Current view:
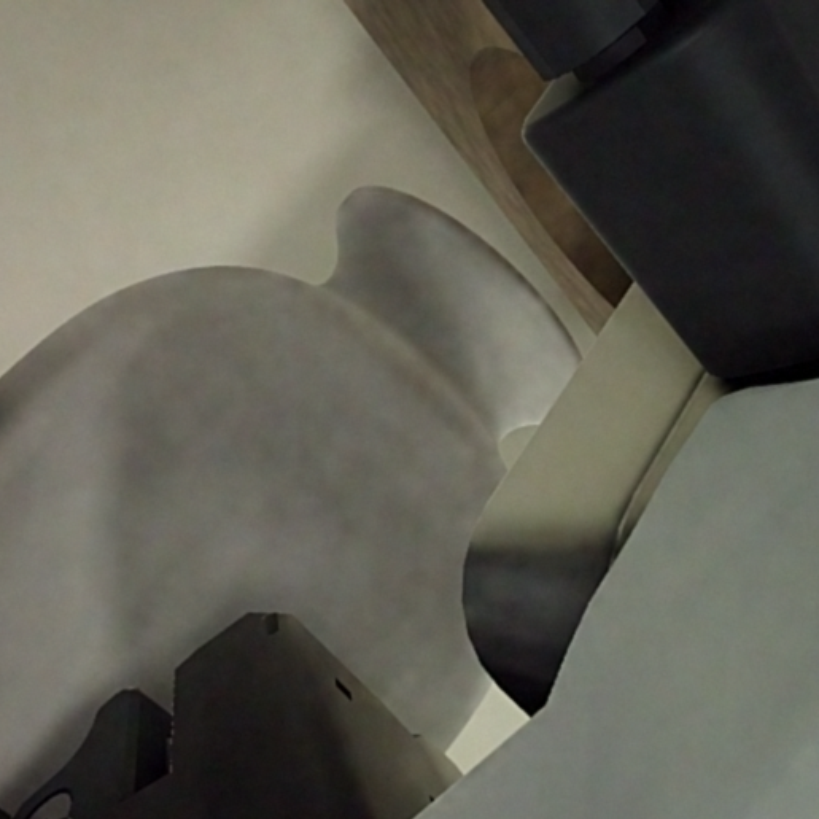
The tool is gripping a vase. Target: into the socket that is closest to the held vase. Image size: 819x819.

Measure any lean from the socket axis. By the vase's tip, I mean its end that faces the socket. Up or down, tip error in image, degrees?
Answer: Up 8°
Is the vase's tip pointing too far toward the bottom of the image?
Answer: No
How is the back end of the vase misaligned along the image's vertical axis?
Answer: Tilted down
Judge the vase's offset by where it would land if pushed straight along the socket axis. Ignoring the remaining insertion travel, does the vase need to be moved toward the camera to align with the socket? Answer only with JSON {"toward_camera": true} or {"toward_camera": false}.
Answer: {"toward_camera": false}
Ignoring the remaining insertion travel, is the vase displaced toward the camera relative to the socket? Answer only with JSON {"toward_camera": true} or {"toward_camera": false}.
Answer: {"toward_camera": true}
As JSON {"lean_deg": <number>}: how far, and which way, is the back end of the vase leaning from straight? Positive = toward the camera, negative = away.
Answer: {"lean_deg": 14}
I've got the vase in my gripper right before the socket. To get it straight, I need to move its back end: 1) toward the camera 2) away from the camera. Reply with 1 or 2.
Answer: 2
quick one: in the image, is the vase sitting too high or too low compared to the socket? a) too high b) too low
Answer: a
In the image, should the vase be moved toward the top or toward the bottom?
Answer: Bottom
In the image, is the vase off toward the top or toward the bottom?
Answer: Top
